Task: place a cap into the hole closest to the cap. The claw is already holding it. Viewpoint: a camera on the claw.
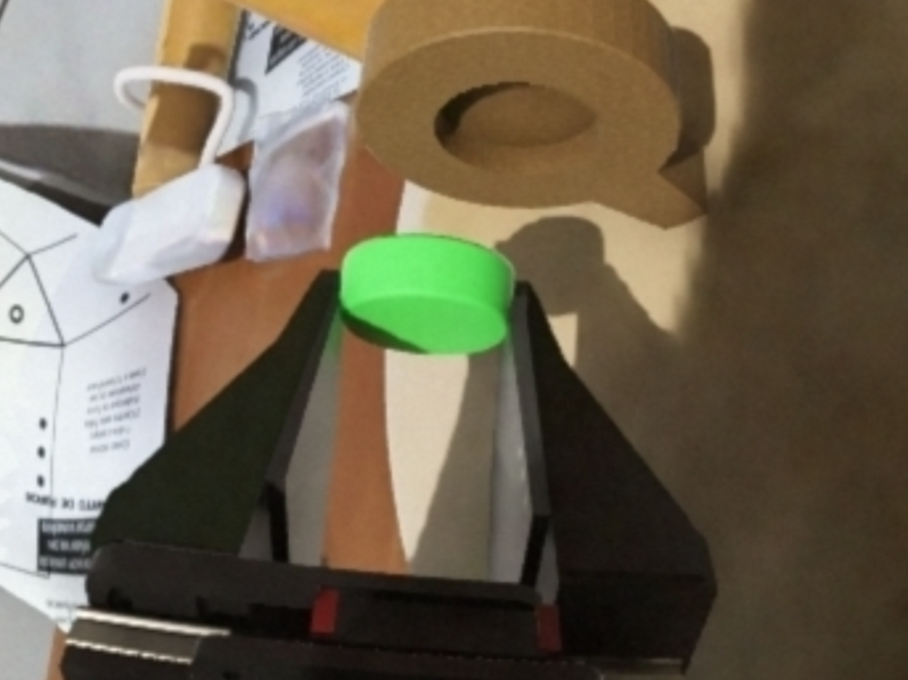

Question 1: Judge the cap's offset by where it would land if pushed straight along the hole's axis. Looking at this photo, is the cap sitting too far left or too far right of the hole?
It's sitting too far left.
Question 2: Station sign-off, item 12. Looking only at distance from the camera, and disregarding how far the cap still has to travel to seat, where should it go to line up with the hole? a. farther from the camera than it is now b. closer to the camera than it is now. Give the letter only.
b
